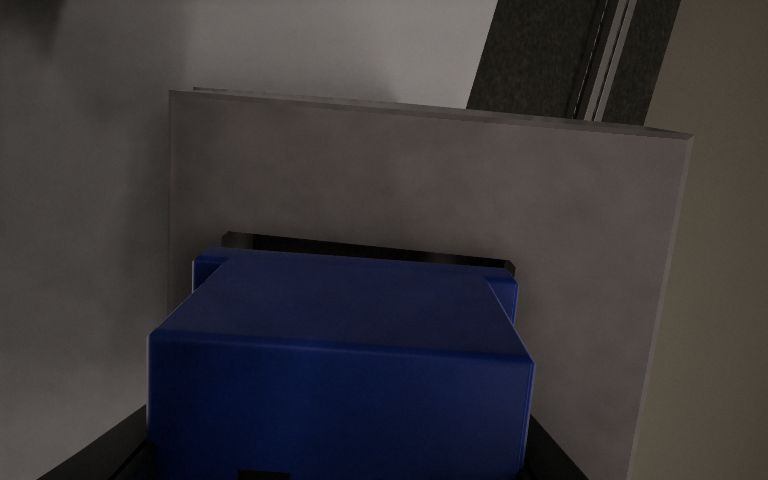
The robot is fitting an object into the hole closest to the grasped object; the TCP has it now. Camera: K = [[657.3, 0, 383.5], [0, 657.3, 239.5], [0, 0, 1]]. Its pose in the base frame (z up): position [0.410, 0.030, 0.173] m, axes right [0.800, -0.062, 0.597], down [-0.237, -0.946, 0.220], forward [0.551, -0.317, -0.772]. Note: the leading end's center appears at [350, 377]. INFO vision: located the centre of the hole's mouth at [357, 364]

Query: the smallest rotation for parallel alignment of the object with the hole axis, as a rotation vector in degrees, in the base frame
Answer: [0, -6, 1]

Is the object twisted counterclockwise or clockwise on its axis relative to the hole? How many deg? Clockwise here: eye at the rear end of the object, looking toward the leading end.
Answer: 0°

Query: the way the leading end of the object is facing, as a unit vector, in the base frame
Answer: [0.59, -0.12, -0.80]

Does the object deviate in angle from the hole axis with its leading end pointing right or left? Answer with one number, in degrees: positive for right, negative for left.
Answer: -5

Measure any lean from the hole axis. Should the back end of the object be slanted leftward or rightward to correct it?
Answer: It should be slanted leftward.

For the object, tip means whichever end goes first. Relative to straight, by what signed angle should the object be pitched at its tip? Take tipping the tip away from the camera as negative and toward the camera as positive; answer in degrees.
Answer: +3°

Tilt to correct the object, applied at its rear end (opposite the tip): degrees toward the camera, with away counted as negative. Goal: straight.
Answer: -3°

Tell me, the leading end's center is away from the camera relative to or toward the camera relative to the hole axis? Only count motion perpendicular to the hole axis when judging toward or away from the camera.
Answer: toward

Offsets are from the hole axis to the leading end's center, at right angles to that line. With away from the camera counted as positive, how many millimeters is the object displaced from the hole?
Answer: -0.9 mm
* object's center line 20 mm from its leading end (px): [343, 430]
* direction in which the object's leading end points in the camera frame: [0.00, -0.20, 0.98]
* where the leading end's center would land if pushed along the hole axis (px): [357, 359]
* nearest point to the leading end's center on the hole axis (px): [350, 382]
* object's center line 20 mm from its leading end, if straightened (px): [330, 432]
